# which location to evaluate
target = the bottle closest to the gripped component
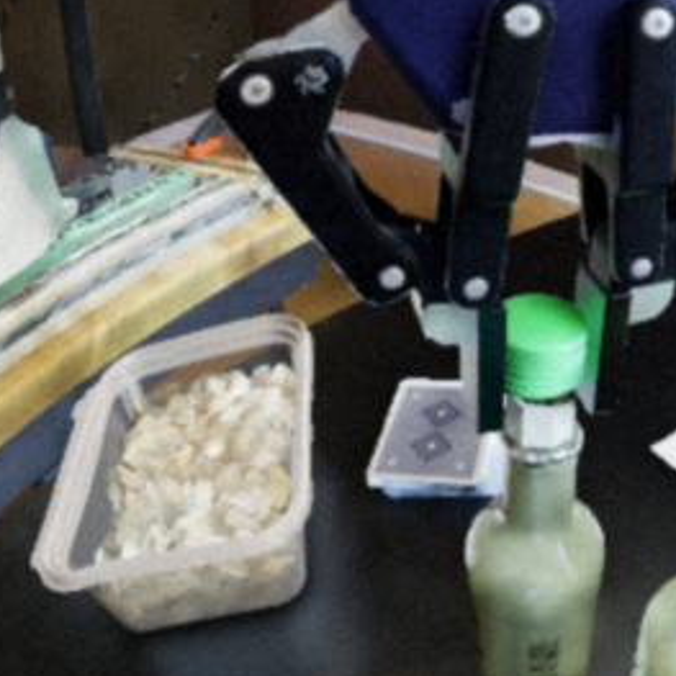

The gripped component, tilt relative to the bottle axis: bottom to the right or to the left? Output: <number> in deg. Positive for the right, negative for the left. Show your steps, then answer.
Bottom at x=534, y=371
10 mm back along its center line: x=536, y=341
If it were straight, that would be at x=535, y=339
The difference has a component of 1.0 px to the right
At about 3.92 px/mm, that's 1.0 / 3.92 = 0.3 mm
Its top leans asin(0.3 / 10) = 2° that way, so its bottom points to the left
Answer: -2

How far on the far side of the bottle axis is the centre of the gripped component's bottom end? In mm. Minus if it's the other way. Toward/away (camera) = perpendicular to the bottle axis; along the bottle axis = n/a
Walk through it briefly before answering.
Bottom at x=534, y=371, bottle at x=542, y=387
Gap along the axis ≈ 9.4 mm
Pushed straight on, it lands at x=533, y=399
Its miss has a component of 11.9 px nearer to the camera
Scale that way ≈ 2.15 px/mm
Offset = 11.9 / 2.15 = 5.5 mm
Answer: -5.5

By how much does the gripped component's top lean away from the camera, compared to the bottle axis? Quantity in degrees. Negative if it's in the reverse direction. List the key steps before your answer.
Bottom at x=534, y=371
10 mm back along its center line: x=536, y=341
If it were straight, that would be at x=535, y=339
The difference has a component of 1.8 px nearer to the camera
At about 2.08 px/mm, that's 1.8 / 2.08 = 0.9 mm
Its top leans asin(0.9 / 10) = 5° that way, so its bottom points further from the camera
Answer: -5
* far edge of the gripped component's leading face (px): x=535, y=341
